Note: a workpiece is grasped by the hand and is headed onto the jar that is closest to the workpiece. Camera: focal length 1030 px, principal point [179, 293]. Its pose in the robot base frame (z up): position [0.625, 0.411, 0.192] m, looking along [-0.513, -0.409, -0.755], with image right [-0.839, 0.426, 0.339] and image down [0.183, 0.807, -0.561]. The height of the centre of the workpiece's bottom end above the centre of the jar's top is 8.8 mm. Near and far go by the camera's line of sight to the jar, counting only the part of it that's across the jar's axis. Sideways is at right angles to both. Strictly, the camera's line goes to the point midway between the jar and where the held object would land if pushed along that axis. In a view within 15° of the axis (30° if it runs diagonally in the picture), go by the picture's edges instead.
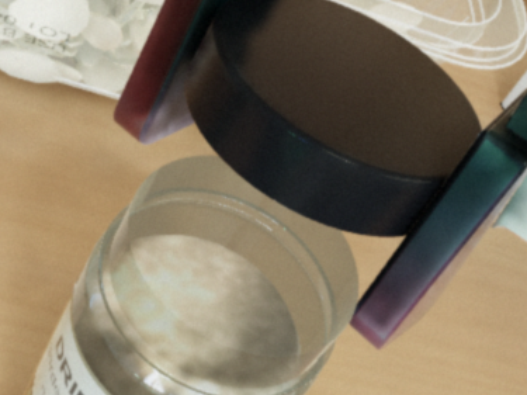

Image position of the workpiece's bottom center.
[318, 134]
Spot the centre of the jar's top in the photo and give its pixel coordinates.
[247, 249]
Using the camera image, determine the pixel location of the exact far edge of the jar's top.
[292, 180]
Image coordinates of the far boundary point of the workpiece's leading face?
[355, 79]
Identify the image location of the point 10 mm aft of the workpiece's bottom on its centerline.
[350, 80]
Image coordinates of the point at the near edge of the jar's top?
[194, 331]
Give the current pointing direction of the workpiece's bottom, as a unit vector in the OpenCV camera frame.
[-0.37, 0.66, 0.65]
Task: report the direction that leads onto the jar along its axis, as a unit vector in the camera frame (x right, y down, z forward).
[-0.34, 0.56, 0.75]
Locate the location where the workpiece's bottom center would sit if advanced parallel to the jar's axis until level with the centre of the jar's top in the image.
[293, 172]
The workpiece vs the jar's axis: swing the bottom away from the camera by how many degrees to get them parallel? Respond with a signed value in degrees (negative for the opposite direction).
8
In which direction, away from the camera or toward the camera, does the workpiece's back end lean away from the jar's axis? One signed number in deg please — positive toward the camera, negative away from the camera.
-8
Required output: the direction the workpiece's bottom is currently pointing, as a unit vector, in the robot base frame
[0.10, 0.11, -0.99]
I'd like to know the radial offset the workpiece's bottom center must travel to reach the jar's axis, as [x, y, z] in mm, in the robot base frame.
[15.6, 11.9, 0.0]
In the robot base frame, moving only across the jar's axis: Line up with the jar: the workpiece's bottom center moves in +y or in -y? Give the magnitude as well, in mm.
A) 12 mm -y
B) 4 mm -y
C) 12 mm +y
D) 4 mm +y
C
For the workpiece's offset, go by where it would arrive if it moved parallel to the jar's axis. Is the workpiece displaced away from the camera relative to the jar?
Yes
